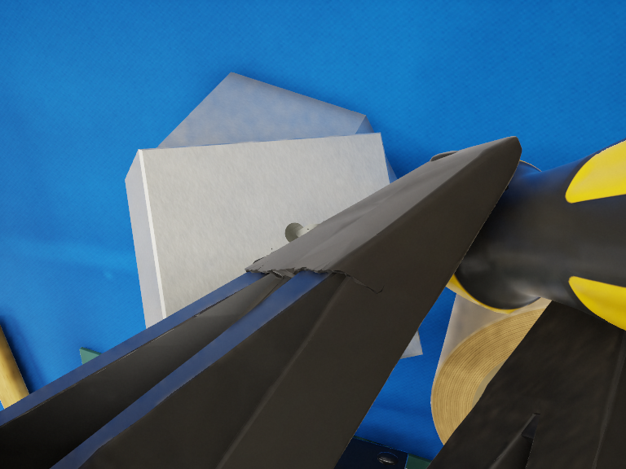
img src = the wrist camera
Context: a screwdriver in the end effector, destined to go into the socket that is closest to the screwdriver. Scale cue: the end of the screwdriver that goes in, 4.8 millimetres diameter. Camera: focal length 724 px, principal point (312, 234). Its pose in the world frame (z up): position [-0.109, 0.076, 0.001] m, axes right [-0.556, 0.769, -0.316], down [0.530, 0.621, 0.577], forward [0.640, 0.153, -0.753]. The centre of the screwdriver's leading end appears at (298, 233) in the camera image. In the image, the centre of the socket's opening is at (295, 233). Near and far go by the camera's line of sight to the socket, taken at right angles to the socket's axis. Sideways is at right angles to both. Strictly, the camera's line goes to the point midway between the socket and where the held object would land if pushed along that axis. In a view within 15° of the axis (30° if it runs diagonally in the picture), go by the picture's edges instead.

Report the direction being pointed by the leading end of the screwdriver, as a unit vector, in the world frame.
[0.80, -0.15, -0.58]
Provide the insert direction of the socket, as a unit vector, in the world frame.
[0.88, -0.02, -0.48]
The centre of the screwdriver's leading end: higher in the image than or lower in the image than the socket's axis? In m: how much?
0.0004 m lower
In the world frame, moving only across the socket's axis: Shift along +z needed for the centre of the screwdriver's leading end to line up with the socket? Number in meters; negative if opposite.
-0.0001
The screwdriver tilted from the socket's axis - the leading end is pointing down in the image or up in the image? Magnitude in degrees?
10° up
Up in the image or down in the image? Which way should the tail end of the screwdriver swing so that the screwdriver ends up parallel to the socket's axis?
up
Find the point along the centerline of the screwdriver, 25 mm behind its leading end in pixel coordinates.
(339, 234)
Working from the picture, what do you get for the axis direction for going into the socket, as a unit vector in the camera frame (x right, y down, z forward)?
[-0.35, 0.17, 0.92]
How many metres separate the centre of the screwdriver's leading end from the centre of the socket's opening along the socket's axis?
0.0018 m
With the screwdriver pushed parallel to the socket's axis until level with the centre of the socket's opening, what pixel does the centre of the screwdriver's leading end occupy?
(296, 234)
